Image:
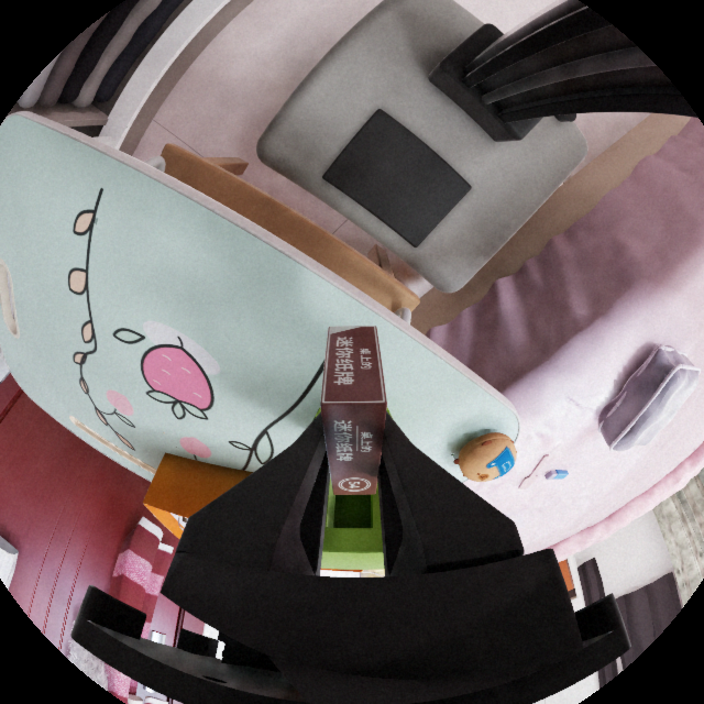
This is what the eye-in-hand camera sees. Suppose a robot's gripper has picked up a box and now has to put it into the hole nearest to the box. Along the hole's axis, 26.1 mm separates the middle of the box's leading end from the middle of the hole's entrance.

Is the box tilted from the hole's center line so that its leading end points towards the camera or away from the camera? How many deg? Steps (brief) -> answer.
Leading end at (354, 457)
50 mm back along its center line: (353, 383)
If it were straight, that would be at (350, 381)
The difference has a component of 2.3 px towards the camera
At about 1.87 px/mm, that's 2.3 / 1.87 = 1.2 mm
Its tail end leans asin(1.2 / 50) = 1° that way, so its leading end points away from the camera
=> 1 degree away
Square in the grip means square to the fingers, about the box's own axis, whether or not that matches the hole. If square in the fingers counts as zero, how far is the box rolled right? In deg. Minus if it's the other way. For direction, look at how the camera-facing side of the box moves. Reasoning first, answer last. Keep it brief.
Across its leading end, its midline runs from (334, 457) to (373, 456)
Square in the fingers, that would run from (334, 457) to (373, 457)
So it's rolled about 1° right
=> +1
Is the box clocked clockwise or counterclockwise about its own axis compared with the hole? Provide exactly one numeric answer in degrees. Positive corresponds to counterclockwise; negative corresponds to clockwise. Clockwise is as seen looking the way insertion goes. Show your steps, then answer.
Across its leading end, its midline runs from (334, 457) to (373, 456)
Matched to the hole, that would run from (334, 456) to (373, 457)
So it's rolled about 2° counterclockwise
=> +2
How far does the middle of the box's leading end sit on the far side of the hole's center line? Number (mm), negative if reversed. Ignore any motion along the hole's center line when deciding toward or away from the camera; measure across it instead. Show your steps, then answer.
Leading end at (354, 457), hole at (350, 489)
Gap along the axis ≈ 26.1 mm
Pushed straight in, it lands at (355, 482)
Its miss has a component of 7.6 px away from the camera
Scale that way ≈ 1.56 px/mm
Offset = 7.6 / 1.56 = 4.9 mm
=> +4.9
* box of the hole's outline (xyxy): [326, 455, 373, 528]
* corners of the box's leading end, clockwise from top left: (335, 424), (371, 424), (376, 494), (333, 495)
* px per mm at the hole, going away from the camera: 1.6
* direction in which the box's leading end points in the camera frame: [0.01, 0.79, 0.61]
